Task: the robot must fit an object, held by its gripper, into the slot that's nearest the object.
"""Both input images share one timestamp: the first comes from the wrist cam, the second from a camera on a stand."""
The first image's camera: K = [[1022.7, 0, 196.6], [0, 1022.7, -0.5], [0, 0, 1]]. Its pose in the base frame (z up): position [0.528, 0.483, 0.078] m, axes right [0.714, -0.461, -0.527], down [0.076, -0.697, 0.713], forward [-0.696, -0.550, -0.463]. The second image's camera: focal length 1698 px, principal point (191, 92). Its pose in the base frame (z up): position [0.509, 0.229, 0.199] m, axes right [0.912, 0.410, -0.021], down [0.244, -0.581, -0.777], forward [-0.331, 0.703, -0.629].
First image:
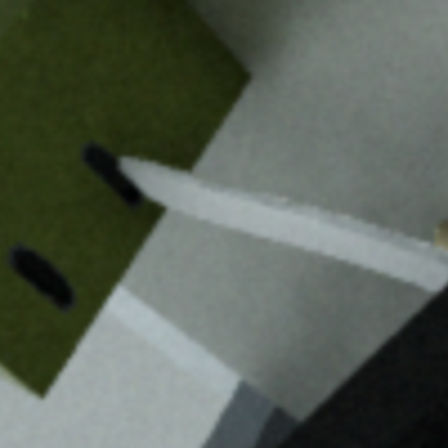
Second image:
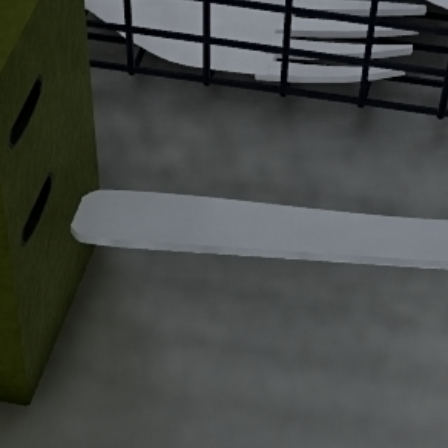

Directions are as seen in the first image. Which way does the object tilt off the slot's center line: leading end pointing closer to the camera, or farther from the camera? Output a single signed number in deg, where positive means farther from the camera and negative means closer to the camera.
3

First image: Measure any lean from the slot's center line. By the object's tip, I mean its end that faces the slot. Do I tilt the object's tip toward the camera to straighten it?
Yes.

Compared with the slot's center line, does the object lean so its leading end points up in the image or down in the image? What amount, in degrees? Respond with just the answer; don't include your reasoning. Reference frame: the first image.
Up, 6°

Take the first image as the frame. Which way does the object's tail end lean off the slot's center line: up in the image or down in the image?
Down

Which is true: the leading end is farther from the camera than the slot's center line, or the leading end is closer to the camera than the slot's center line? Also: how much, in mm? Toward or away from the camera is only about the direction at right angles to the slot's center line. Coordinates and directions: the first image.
0 mm
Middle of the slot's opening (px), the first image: (114, 173)
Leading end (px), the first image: (135, 177)
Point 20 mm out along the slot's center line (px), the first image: (195, 186)
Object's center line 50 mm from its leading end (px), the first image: (368, 261)
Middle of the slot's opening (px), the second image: (37, 210)
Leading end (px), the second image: (77, 214)
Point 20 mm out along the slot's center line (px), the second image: (170, 231)
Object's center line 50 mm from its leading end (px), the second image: (420, 240)
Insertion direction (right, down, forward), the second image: [-0.97, -0.14, 0.20]
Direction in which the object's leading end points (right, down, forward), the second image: [-0.96, -0.05, 0.28]
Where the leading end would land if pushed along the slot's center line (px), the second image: (38, 208)
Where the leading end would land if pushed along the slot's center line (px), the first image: (112, 174)

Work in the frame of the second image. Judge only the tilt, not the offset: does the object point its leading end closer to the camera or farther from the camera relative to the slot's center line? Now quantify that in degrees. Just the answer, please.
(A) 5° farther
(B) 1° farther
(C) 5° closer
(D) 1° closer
A

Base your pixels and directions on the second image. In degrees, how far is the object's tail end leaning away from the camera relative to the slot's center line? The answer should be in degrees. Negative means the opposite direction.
-5
